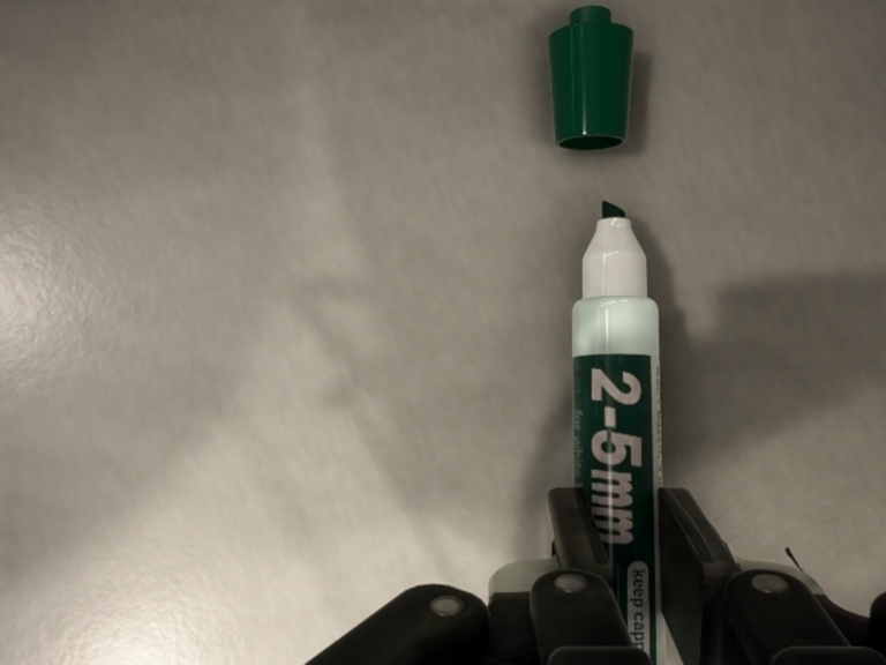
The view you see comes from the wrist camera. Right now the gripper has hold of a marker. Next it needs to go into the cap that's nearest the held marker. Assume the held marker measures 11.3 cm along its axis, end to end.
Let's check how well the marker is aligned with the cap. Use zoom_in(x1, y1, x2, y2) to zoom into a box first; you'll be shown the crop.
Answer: zoom_in(490, 50, 770, 330)
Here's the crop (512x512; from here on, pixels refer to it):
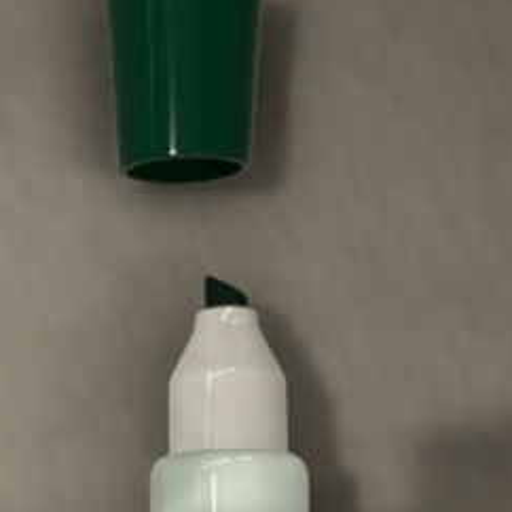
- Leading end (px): (217, 274)
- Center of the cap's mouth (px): (184, 170)
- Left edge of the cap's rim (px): (126, 173)
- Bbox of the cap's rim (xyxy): [127, 157, 242, 182]
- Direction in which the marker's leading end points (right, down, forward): [0.01, -0.99, 0.13]
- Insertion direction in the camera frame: [-0.01, -1.00, 0.00]
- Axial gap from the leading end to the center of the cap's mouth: 13 mm
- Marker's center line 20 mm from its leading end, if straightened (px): (218, 448)
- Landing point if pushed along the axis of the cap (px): (216, 160)

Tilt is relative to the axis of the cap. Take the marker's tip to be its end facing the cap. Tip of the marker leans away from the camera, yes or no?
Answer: Yes

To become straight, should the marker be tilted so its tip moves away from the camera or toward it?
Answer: It should be tilted so its tip moves toward the camera.

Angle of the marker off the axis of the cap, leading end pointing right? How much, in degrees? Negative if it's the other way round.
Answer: 0

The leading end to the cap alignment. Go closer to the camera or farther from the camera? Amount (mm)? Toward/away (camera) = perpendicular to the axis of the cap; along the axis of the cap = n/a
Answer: Farther, 5 mm

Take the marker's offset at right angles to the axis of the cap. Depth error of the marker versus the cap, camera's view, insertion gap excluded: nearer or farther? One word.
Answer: nearer
